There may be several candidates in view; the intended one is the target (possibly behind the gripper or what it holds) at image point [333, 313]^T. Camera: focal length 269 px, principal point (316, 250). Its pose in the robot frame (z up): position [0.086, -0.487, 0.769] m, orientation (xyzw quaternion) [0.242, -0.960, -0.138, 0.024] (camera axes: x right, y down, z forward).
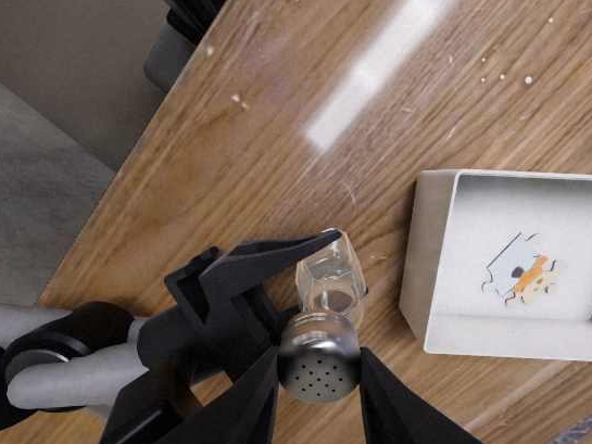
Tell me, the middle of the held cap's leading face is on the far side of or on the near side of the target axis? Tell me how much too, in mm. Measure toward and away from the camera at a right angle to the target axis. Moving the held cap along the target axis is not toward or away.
4.5 mm to the far side
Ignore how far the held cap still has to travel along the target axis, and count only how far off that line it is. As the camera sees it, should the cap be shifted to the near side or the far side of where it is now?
the near side
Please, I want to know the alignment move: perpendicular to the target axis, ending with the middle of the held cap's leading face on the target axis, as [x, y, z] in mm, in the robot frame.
[-3.6, -7.3, 0.0]
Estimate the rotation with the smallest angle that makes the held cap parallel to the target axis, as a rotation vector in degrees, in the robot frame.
[5, 3, 0]
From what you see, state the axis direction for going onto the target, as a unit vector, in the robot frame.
[0.00, 0.00, -1.00]
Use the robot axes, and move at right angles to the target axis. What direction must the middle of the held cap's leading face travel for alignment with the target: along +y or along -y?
-y
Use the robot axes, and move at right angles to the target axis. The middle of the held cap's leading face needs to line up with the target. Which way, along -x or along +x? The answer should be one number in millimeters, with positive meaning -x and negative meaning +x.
3.6
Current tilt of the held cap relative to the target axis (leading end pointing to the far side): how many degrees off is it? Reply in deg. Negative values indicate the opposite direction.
-6
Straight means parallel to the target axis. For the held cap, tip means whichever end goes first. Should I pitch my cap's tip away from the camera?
Yes.
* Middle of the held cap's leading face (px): (319, 340)
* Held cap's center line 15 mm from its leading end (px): (319, 366)
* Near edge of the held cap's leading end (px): (318, 308)
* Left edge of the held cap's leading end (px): (281, 341)
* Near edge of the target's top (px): (332, 284)
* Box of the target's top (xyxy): [303, 285, 363, 339]
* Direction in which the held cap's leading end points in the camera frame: [0.02, -0.37, 0.93]
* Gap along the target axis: 15.5 mm
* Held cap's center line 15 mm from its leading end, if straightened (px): (319, 363)
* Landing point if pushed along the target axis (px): (319, 321)
